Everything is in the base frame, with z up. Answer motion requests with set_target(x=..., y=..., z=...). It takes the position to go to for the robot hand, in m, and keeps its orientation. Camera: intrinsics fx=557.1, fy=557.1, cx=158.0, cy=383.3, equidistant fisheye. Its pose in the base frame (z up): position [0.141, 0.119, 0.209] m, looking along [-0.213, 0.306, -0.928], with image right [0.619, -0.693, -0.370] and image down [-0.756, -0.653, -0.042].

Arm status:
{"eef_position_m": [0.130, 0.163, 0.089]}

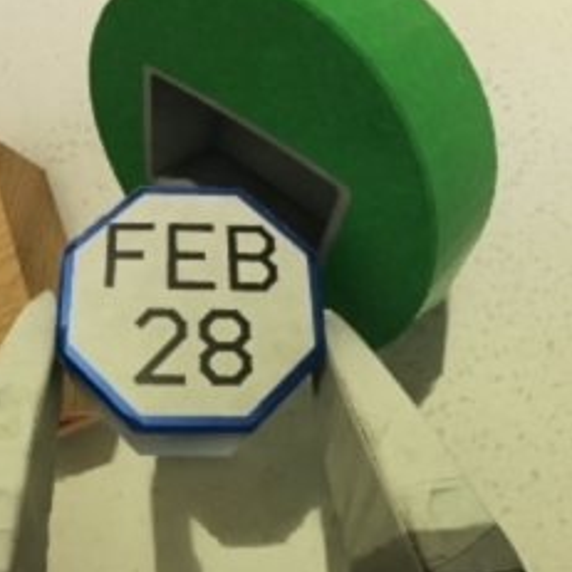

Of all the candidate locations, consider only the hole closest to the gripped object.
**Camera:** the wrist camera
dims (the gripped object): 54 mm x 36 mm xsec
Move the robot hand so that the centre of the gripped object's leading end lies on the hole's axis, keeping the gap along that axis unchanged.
set_target(x=0.136, y=0.179, z=0.098)
